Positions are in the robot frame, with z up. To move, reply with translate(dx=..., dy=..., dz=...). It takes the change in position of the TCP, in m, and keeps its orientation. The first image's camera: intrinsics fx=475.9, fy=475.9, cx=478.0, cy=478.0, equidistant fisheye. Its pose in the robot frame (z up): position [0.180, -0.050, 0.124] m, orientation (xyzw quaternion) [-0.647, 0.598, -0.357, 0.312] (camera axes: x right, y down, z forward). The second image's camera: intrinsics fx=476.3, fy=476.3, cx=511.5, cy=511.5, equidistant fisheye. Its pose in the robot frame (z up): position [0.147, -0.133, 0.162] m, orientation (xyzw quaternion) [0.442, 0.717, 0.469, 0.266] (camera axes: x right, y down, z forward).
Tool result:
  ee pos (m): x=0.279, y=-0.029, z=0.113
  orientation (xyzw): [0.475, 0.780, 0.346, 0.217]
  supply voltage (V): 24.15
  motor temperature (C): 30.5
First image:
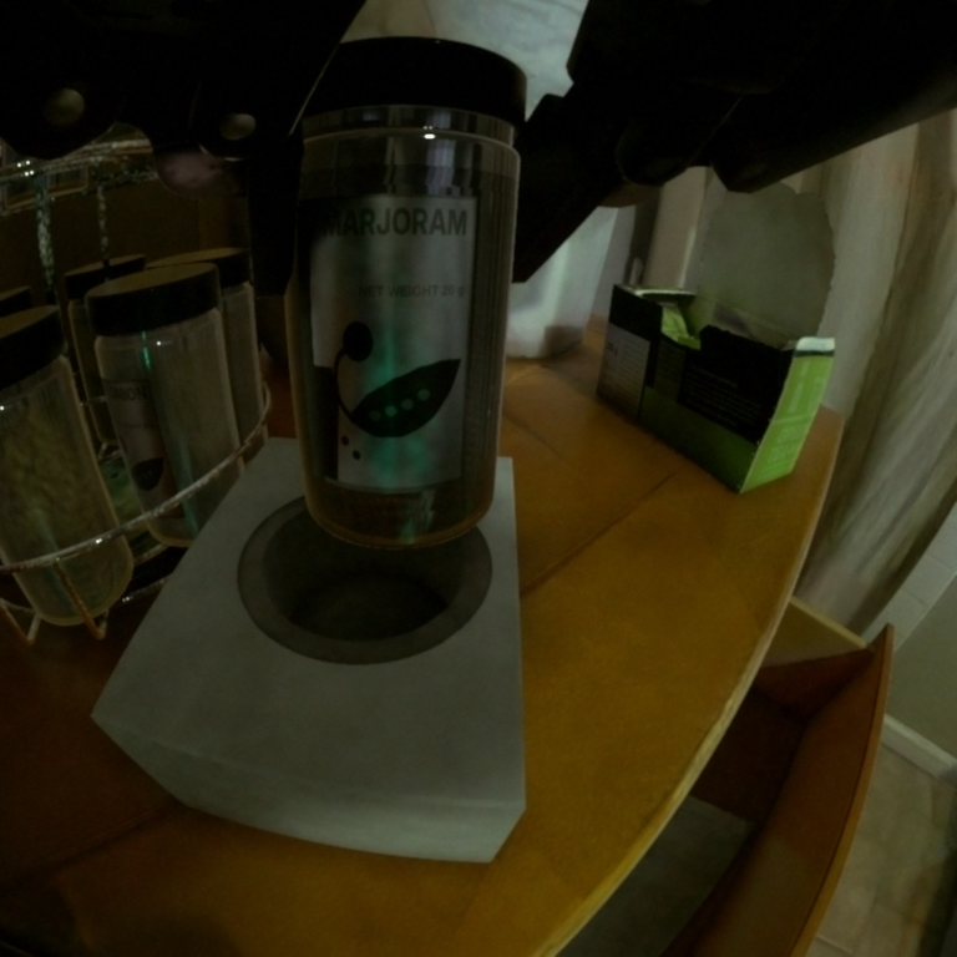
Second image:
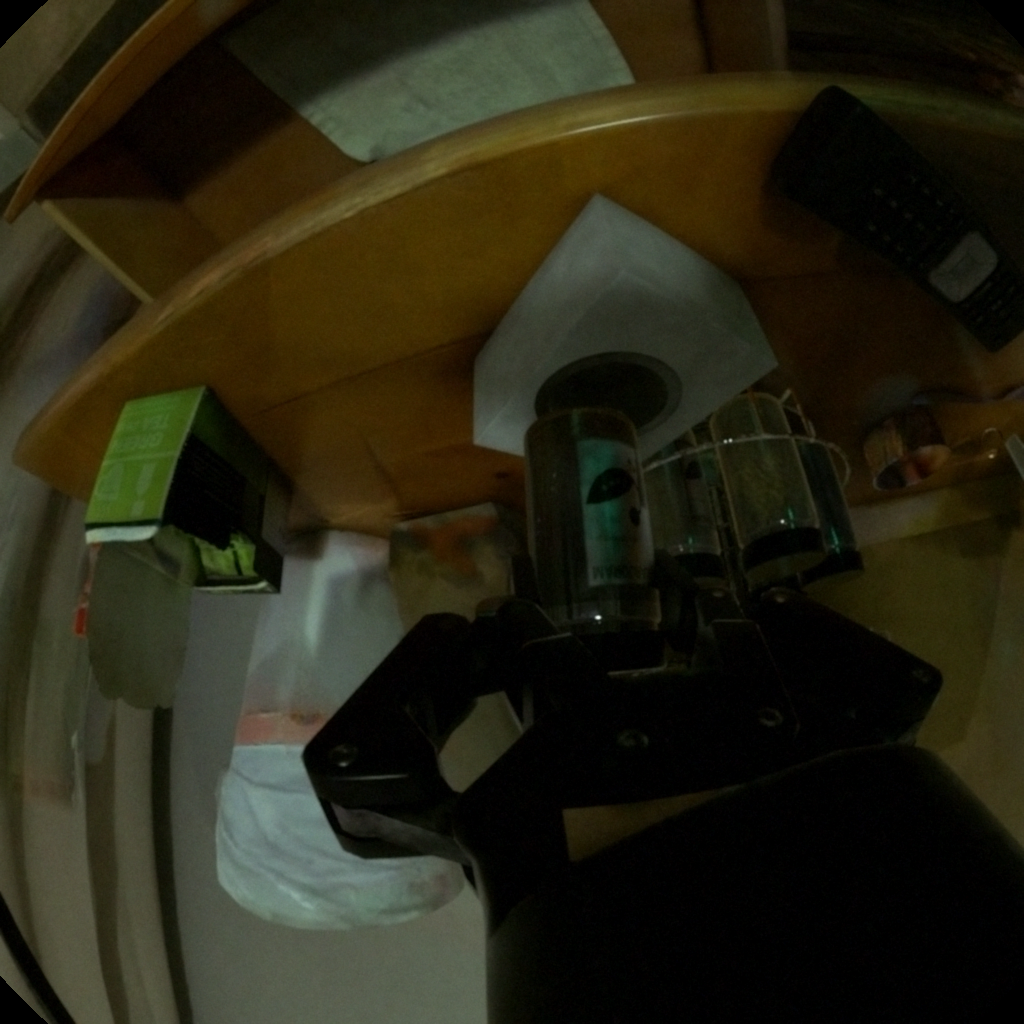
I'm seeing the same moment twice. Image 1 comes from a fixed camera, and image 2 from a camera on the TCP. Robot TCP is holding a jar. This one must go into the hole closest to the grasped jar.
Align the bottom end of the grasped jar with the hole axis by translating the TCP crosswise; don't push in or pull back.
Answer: translate(dx=-0.013, dy=0.006, dz=0.000)
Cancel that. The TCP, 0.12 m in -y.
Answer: translate(dx=0.000, dy=-0.120, dz=0.000)
